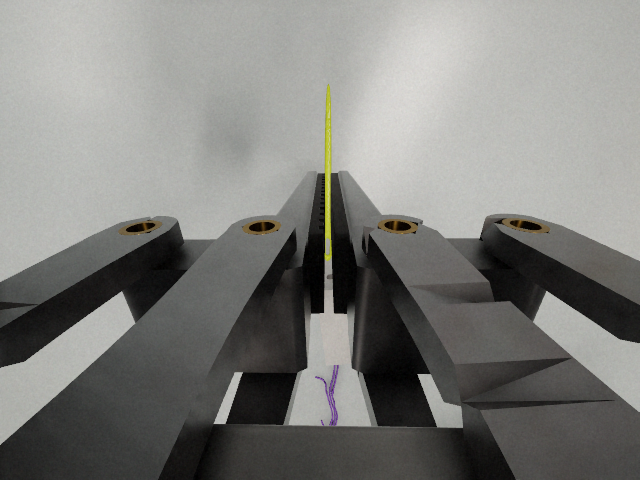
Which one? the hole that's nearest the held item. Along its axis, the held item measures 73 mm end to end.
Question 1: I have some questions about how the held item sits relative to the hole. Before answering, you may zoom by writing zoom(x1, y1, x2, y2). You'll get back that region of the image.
zoom(280, 190, 380, 290)
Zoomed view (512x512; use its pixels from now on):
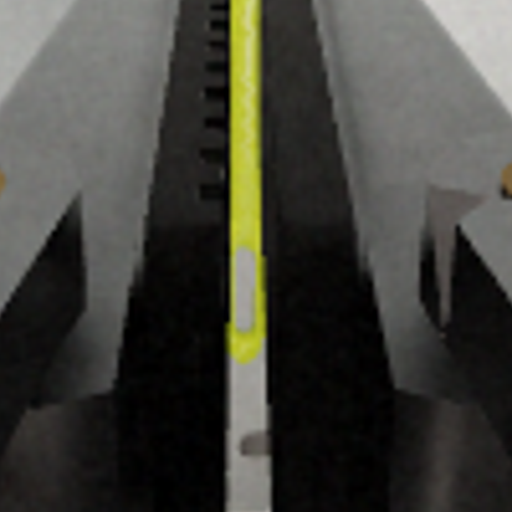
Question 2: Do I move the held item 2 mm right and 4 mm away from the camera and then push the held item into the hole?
Not yet. That move goes the wrong way. Swing the held item's rear end 6 degrees left, pivoting on its leading end. Shift the held item 2 mm right and 4 mm towards the camera. Then push it straight in.
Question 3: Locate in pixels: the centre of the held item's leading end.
(243, 361)
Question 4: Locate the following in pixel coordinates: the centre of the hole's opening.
(270, 443)
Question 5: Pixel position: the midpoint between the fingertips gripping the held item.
(244, 40)
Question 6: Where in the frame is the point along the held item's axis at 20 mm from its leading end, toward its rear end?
(244, 160)
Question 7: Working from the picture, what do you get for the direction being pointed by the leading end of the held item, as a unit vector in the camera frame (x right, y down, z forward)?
[0.01, 0.91, 0.42]
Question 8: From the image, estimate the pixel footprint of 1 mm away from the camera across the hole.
5.9
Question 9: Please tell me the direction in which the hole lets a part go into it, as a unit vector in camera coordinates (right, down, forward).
[0.11, 0.90, 0.41]
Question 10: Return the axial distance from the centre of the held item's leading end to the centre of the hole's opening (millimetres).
7
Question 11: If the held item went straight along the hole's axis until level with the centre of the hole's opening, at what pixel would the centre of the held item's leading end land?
(250, 422)
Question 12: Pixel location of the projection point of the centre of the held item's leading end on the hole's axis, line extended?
(263, 381)
